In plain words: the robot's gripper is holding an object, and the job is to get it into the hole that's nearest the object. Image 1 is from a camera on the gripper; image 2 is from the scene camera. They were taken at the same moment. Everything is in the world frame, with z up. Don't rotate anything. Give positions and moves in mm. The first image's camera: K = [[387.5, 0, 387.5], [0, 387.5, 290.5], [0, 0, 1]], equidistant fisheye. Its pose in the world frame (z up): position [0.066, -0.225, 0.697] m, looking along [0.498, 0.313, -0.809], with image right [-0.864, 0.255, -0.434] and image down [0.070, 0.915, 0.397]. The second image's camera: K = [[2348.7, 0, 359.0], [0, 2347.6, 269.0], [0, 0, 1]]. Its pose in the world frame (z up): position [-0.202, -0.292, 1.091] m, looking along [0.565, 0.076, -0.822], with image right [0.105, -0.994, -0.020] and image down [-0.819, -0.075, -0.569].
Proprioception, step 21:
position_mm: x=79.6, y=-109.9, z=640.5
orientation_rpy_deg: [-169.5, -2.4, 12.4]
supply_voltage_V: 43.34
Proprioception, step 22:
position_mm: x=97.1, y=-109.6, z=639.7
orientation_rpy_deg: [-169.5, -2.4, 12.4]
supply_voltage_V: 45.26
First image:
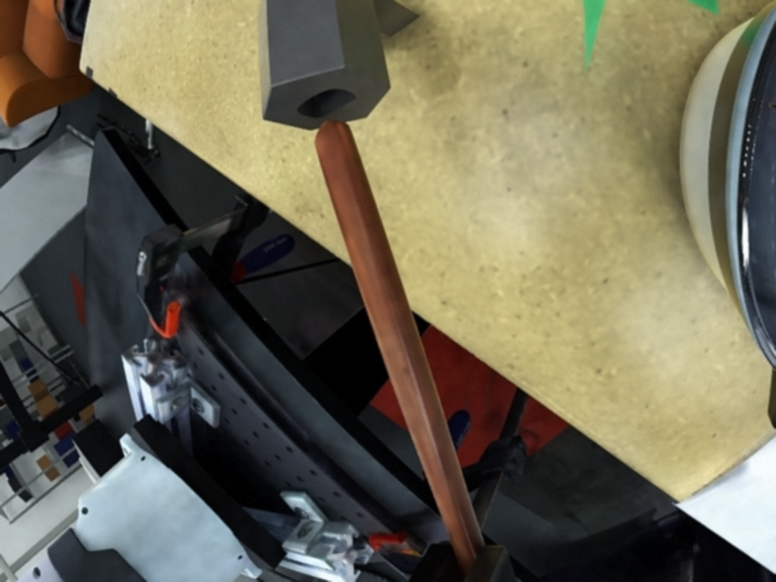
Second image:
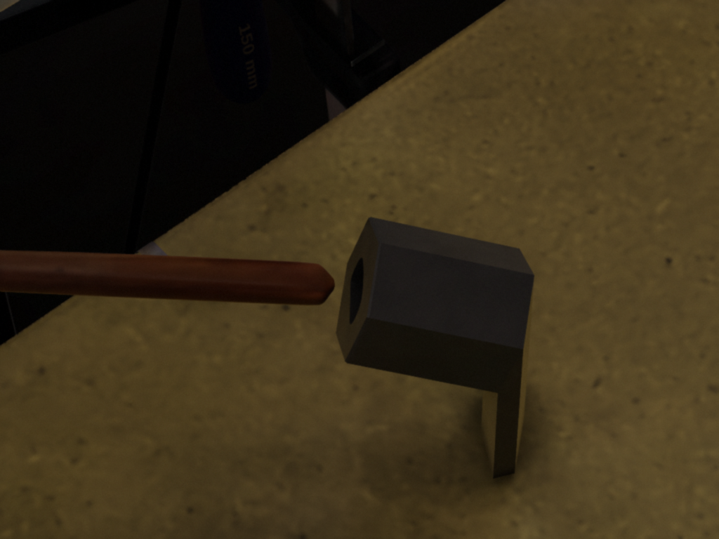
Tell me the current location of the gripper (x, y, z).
x=97.1, y=-109.6, z=639.7
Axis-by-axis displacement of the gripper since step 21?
x=17.5, y=0.3, z=-0.8
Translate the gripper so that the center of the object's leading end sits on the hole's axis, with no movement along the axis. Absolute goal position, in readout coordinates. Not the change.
x=97.1, y=-109.6, z=639.8
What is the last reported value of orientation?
[-169.5, -2.4, 12.4]
